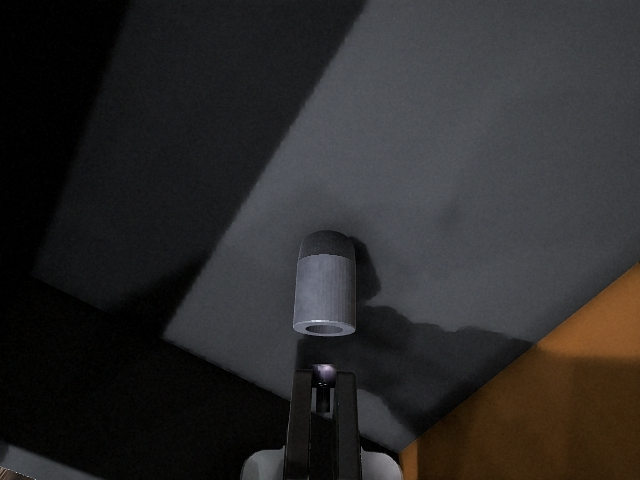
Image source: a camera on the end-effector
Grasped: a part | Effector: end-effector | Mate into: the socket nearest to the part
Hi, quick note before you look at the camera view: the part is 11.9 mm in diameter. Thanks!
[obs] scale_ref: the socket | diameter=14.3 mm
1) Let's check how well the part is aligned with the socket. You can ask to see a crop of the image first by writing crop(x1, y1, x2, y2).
crop(230, 300, 380, 450)
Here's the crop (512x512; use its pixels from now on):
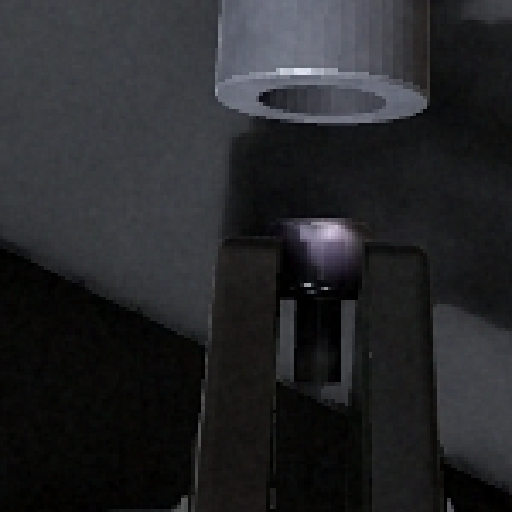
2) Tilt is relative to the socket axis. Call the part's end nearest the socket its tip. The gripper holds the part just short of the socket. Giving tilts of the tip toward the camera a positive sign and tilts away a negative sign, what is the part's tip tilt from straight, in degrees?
+4°
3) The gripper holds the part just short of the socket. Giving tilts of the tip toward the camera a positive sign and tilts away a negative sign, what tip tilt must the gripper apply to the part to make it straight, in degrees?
-4°
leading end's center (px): (320, 221)
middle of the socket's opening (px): (322, 101)
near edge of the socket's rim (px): (322, 85)
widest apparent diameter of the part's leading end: 109 px
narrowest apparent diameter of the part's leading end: 7 px
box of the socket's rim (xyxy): [257, 85, 386, 115]
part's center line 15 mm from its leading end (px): (317, 372)
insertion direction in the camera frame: [0.04, -0.90, 0.43]
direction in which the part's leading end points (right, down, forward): [0.02, -0.93, 0.36]
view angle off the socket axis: 77 deg
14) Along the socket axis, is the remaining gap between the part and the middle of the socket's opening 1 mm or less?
no
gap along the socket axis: 12.4 mm
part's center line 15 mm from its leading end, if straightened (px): (315, 372)
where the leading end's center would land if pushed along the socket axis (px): (323, 106)
